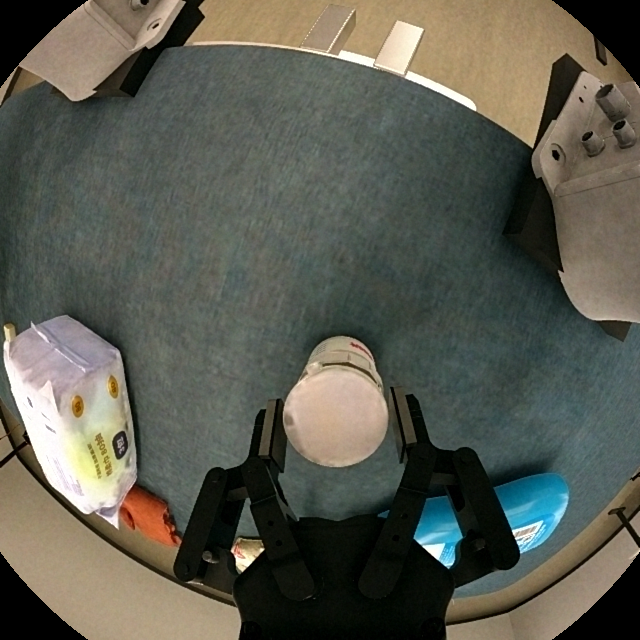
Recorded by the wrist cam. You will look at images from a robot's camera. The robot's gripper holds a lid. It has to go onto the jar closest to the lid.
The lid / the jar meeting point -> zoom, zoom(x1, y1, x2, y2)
zoom(270, 320, 450, 500)
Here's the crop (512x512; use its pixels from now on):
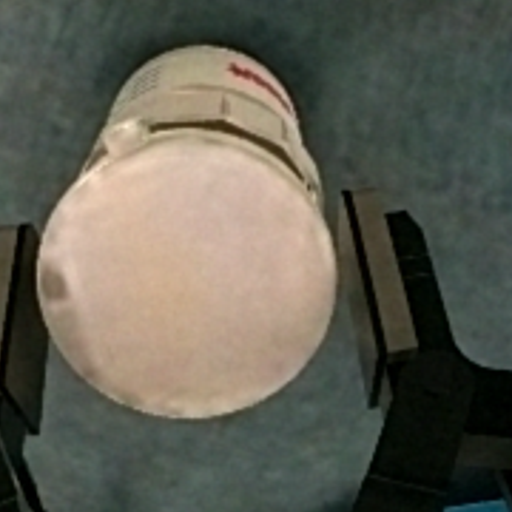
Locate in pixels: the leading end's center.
(189, 265)
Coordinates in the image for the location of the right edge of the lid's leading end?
(328, 272)
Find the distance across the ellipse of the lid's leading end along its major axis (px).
276 px
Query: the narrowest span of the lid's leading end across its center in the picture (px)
259 px
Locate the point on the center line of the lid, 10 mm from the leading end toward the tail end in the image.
(186, 281)
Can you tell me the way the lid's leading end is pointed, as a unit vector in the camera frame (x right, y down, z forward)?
[0.11, 0.04, 0.99]
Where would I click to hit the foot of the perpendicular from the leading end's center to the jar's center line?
(194, 254)
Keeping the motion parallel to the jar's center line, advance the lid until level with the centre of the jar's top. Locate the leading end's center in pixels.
(191, 238)
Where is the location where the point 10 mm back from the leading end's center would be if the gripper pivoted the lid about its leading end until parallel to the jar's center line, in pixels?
(186, 296)
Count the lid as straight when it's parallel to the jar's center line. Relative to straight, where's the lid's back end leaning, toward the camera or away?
It's leaning toward the camera.
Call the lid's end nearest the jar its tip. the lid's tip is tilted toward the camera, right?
no
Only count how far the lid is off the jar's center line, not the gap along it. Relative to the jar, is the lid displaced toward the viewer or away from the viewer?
Away from the viewer
